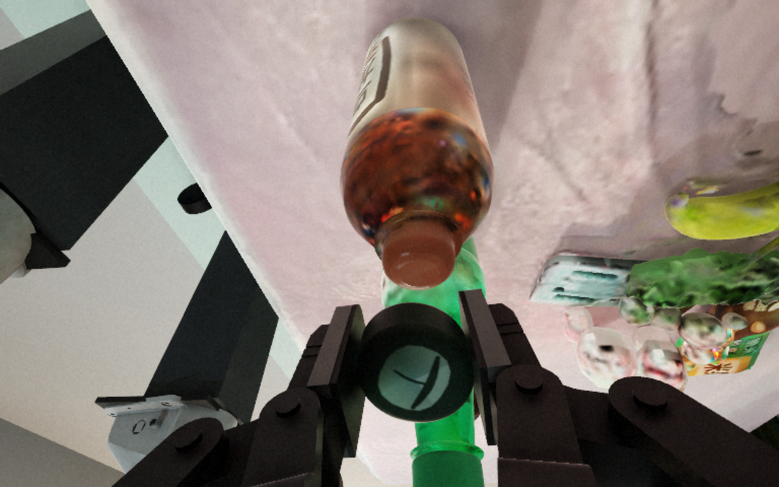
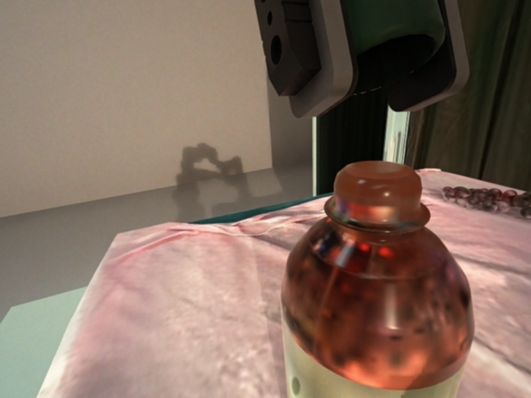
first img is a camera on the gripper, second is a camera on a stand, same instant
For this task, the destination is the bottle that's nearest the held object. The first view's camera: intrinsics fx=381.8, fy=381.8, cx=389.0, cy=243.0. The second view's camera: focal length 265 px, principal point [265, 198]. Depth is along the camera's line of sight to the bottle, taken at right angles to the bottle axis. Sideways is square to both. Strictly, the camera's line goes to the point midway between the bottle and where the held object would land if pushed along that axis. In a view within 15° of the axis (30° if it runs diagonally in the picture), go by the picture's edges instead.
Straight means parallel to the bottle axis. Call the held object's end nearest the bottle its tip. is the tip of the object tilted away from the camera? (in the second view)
no

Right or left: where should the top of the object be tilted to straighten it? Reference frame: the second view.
right

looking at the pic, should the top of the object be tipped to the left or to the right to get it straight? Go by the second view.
right

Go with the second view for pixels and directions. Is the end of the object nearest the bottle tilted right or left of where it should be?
right

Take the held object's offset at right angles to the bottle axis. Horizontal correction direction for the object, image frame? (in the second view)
right

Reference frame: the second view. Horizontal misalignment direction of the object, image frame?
left

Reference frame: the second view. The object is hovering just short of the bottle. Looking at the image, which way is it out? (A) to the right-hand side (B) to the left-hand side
B

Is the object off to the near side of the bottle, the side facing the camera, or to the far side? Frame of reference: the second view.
near

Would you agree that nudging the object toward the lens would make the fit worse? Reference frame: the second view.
Yes
